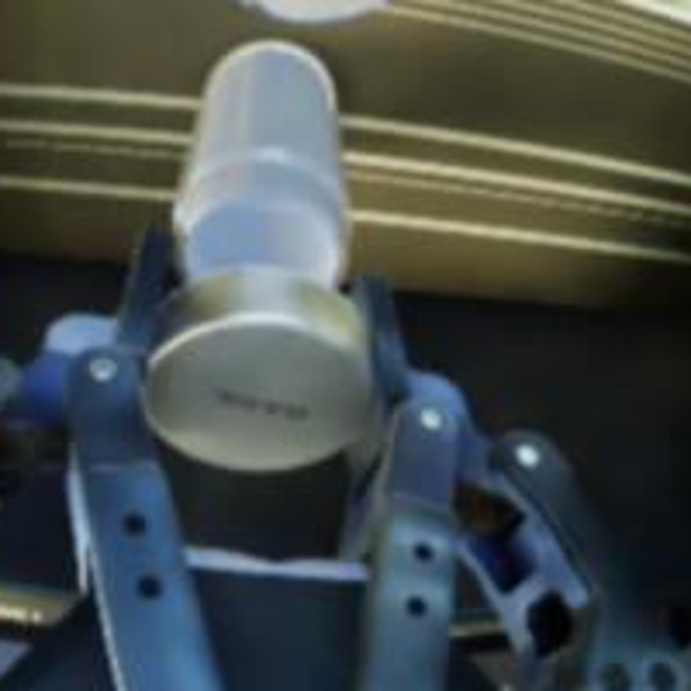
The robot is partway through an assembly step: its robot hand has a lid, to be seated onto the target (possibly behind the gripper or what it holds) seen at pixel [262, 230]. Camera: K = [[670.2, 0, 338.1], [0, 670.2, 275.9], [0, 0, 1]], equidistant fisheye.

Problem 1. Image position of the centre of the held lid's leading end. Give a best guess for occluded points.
(258, 353)
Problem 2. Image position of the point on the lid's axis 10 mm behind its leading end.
(257, 391)
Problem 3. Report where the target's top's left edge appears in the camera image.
(174, 226)
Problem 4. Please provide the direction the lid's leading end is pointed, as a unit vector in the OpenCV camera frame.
[-0.07, -0.63, 0.77]
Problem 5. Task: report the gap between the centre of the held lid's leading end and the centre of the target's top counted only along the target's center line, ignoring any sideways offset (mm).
37
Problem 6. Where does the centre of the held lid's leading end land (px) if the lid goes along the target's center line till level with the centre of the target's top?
(263, 241)
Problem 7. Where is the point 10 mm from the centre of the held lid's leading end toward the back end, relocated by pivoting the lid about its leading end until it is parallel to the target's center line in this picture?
(257, 391)
